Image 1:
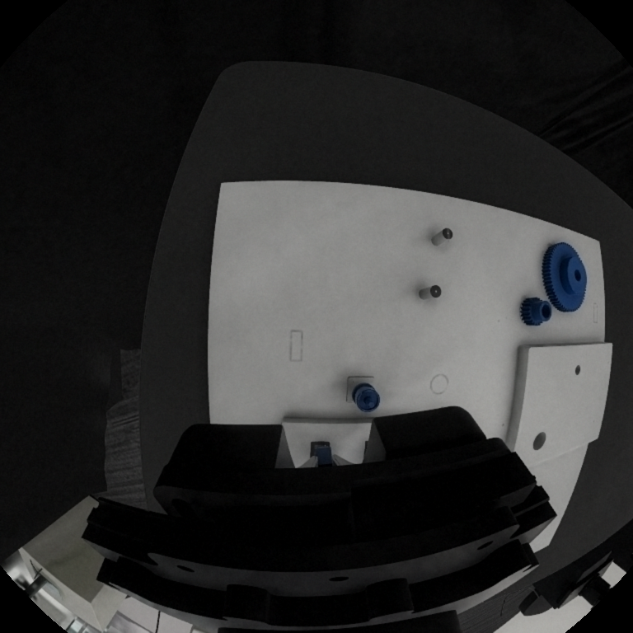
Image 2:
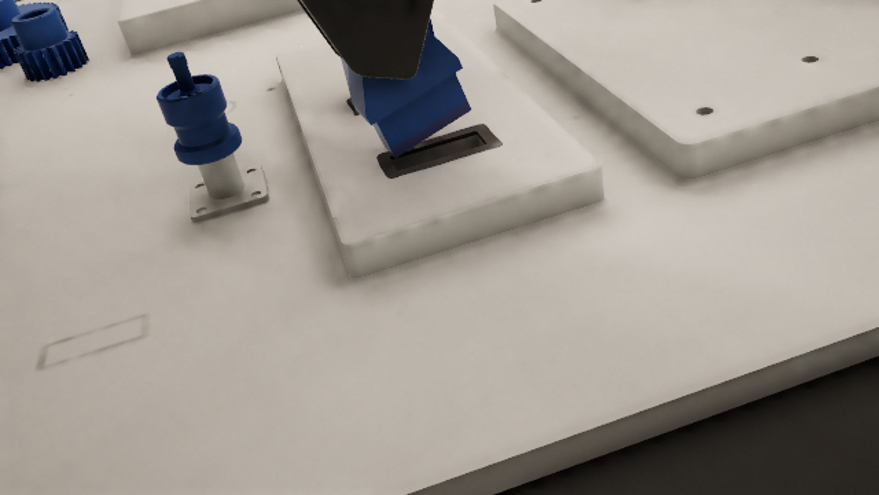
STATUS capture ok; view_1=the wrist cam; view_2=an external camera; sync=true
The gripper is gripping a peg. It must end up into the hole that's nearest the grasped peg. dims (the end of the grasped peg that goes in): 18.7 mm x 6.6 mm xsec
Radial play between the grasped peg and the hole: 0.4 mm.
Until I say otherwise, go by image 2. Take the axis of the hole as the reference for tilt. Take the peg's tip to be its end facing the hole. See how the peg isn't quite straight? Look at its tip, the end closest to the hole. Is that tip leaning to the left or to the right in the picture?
Right
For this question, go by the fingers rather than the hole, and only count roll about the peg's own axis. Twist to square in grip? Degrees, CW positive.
+3°
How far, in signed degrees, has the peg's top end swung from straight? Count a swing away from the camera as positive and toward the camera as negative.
-4°
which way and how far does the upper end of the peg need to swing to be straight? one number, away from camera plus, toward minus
+4°
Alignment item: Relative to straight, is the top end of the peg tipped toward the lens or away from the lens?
The top end is tipped 4° toward the lens.
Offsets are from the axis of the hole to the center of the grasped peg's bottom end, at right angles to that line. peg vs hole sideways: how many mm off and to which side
1.0 mm, left
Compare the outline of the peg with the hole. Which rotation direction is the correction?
Clockwise
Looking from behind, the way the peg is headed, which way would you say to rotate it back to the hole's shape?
Clockwise.
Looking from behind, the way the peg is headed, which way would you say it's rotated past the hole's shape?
Counterclockwise.
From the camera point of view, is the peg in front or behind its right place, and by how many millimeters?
Behind, 2.7 mm
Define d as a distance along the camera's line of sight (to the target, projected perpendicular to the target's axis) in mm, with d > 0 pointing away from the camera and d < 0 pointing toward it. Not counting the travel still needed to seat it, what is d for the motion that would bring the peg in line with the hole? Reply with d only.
-2.7
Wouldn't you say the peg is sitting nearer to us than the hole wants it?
No
